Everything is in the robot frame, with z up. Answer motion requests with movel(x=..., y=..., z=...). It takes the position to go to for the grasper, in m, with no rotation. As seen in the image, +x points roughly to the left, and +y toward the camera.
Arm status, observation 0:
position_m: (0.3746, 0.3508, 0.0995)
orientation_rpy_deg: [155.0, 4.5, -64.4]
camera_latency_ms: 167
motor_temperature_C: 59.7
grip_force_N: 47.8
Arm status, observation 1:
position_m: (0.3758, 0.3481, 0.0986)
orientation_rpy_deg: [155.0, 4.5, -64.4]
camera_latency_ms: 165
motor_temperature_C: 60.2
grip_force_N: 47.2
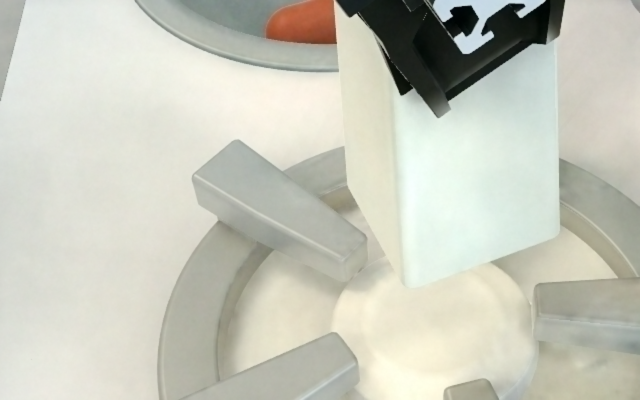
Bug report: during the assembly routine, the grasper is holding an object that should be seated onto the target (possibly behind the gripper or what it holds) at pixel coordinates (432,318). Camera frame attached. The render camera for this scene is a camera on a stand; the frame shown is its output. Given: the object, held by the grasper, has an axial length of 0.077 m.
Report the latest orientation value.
[155.0, 4.5, -64.4]
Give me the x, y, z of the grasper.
(0.3758, 0.3481, 0.0986)
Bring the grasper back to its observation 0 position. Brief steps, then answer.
Now at (0.3758, 0.3481, 0.0986)
Move by (-0.0012, 0.0027, 0.0009)
x: 0.3758 - 0.0012 = 0.3746
y: 0.3481 + 0.0027 = 0.3508
z: 0.0986 + 0.0009 = 0.0995
Answer: movel(x=0.3746, y=0.3508, z=0.0995)
